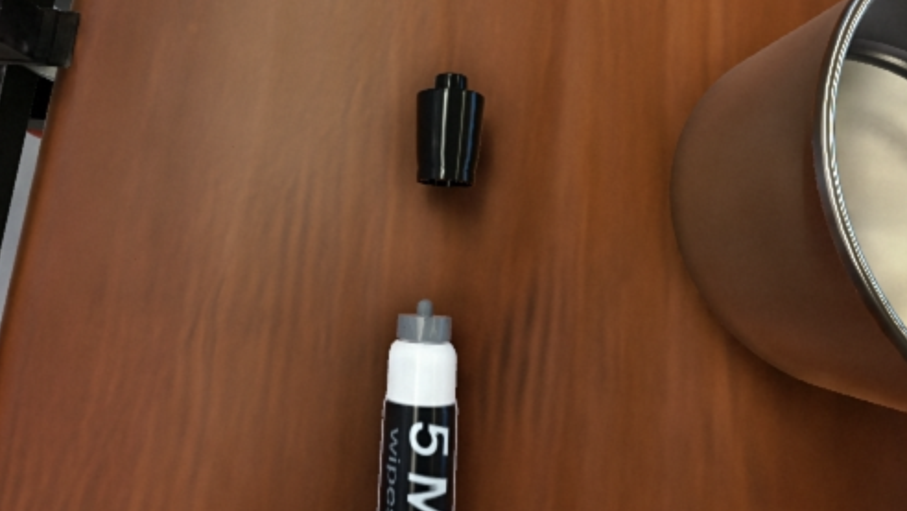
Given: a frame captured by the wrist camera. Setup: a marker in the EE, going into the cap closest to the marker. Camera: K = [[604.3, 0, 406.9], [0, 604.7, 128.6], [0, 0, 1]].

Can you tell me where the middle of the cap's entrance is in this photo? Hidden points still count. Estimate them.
(445,183)
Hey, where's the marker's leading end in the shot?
(425,299)
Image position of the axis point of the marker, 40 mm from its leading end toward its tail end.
(417,478)
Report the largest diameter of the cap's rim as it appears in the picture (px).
53 px
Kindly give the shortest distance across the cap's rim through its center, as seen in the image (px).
7 px
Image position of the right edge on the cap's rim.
(472,185)
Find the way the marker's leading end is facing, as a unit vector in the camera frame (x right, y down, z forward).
[0.05, -0.97, 0.24]
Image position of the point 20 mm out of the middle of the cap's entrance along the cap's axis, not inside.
(440,262)
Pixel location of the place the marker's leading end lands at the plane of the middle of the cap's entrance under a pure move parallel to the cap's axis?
(432,182)
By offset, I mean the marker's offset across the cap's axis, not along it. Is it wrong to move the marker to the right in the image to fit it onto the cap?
No
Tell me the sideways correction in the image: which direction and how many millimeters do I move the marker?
Right, 3.2 mm
